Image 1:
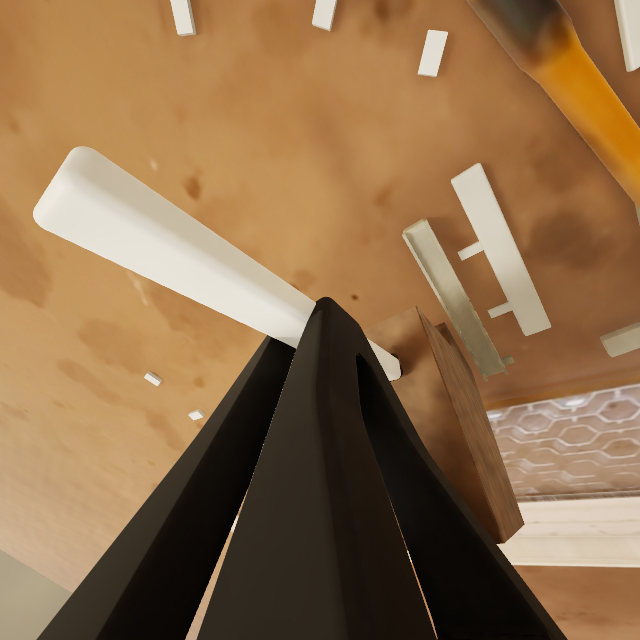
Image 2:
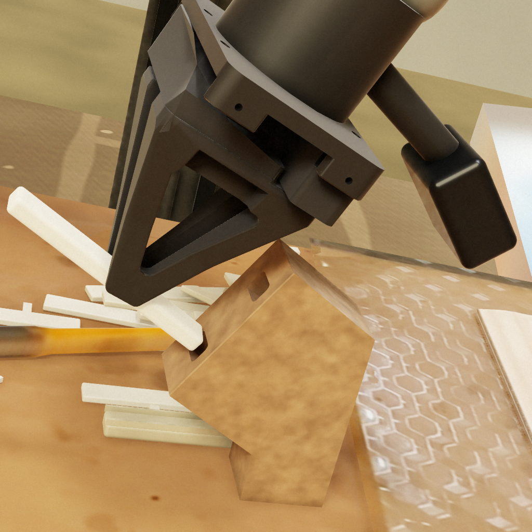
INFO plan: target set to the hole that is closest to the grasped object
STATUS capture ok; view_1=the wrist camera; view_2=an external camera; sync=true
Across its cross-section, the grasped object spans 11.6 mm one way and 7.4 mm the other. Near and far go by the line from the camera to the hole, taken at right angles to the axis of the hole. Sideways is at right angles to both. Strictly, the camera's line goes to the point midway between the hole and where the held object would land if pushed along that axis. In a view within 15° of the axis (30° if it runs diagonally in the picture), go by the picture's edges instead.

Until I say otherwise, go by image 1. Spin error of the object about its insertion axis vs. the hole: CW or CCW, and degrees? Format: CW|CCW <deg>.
CW 6
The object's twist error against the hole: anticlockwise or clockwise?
The twist error is clockwise.
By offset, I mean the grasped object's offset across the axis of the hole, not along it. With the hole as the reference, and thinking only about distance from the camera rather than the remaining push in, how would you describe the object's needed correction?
Further from the camera
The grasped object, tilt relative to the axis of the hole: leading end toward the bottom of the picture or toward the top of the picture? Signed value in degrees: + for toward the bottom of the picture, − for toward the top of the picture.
-1
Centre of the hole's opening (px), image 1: (382, 370)
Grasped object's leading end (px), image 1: (385, 372)
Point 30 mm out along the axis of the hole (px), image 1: (334, 341)
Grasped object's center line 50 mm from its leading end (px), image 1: (286, 315)
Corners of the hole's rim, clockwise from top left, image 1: (362, 364), (397, 351), (404, 376), (368, 389)
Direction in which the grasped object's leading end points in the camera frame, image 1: [0.59, 0.38, 0.71]
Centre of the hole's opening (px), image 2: (197, 346)
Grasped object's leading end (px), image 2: (197, 339)
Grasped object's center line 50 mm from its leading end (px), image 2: (101, 265)
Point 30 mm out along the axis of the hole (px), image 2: (140, 303)
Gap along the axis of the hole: 1.4 mm
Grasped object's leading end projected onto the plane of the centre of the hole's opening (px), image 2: (200, 341)
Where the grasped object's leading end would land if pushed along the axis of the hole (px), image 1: (387, 373)
